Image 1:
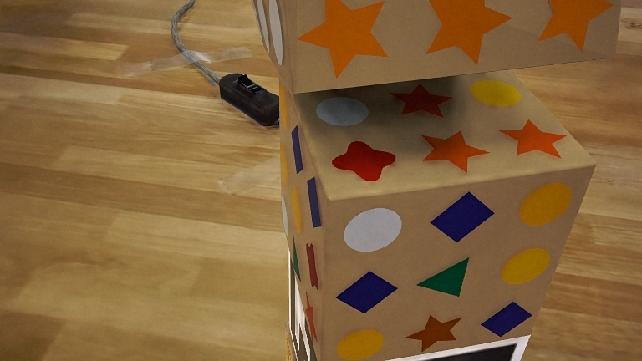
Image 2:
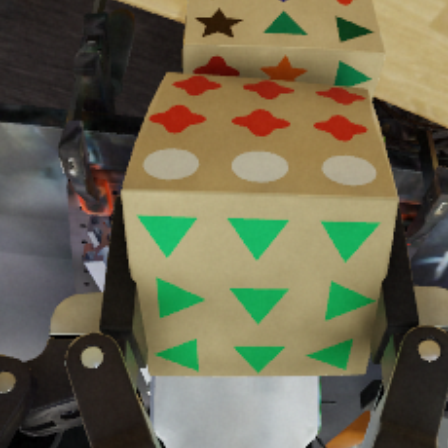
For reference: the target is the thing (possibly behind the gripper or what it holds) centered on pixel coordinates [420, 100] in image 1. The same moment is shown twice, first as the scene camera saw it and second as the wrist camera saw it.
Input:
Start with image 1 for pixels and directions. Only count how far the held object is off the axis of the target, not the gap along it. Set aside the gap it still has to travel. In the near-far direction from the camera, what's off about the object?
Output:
It's too near the camera.
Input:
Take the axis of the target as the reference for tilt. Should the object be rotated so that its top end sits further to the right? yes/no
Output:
yes
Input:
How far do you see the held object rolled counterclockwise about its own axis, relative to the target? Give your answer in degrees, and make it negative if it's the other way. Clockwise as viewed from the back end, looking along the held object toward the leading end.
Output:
-1
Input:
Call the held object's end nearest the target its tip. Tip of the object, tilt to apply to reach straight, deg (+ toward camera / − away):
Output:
-17°
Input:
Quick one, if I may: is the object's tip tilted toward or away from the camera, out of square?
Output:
Toward
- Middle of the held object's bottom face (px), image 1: (409, 52)
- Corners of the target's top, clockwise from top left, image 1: (276, 52), (483, 35), (602, 161), (327, 197)
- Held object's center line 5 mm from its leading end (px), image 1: (408, 27)
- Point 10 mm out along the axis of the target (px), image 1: (426, 61)
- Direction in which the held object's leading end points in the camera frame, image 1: [0.07, 0.93, 0.36]
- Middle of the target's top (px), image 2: (276, 120)
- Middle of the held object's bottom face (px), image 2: (256, 165)
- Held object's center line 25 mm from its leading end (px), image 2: (258, 215)
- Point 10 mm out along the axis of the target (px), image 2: (277, 144)
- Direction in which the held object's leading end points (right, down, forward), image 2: [-0.04, -0.59, 0.81]
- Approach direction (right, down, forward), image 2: [-0.04, -0.82, 0.57]
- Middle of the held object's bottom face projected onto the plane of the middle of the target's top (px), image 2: (255, 128)
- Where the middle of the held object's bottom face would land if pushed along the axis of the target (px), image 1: (401, 113)
